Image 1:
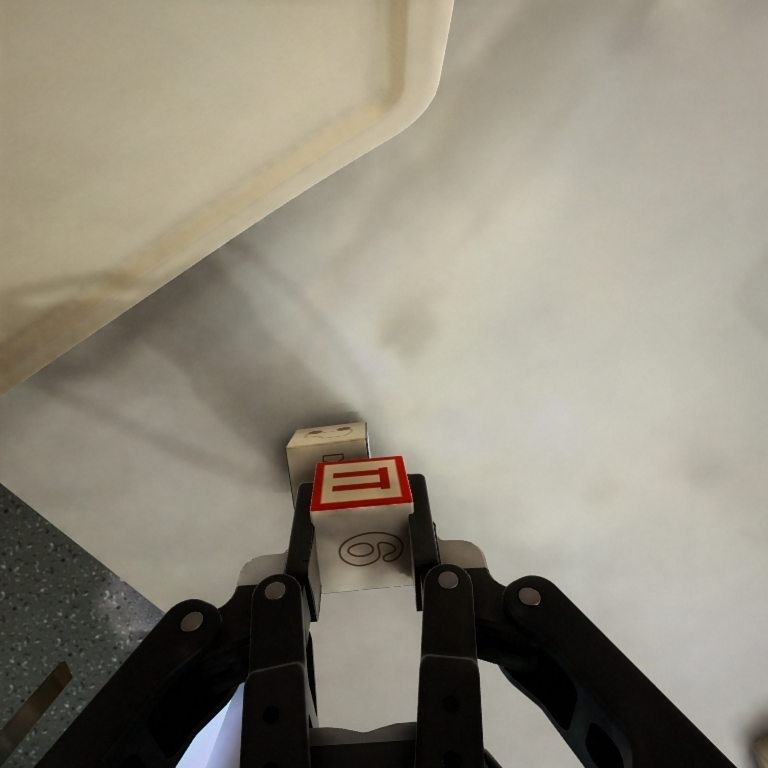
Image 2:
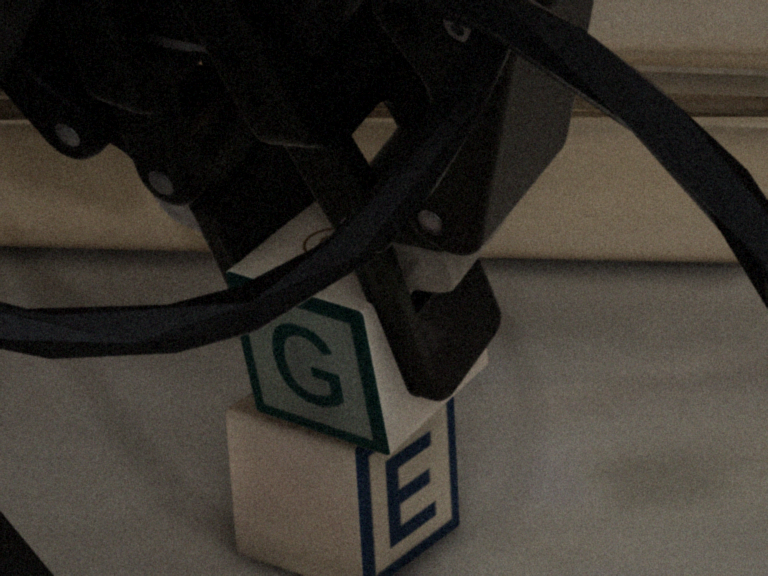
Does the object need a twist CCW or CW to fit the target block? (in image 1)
It needs a 2.6° twist CCW.

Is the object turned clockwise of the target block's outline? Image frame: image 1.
Yes.

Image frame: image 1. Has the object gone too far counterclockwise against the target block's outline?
No

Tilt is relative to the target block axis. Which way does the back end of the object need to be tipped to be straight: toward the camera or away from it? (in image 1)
The back end needs to be tipped toward the camera.

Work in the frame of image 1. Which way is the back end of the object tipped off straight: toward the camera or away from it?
The back end is tipped away from the camera.

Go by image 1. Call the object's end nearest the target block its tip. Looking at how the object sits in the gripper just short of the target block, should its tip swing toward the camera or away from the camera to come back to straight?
Its tip should swing 10.6° away from the camera.

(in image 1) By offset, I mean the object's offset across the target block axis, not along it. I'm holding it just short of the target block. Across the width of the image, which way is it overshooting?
To the right.

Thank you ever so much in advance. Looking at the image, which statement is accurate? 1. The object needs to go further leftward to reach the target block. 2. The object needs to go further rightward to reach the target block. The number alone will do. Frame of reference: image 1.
1

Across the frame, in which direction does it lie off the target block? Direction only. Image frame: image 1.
right

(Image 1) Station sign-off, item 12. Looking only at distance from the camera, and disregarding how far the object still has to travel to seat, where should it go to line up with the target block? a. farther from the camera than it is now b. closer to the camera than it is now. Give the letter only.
b

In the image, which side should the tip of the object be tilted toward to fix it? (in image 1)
Right

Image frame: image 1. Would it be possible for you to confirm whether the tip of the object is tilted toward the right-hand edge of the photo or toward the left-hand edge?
It is tilted toward the left-hand edge.
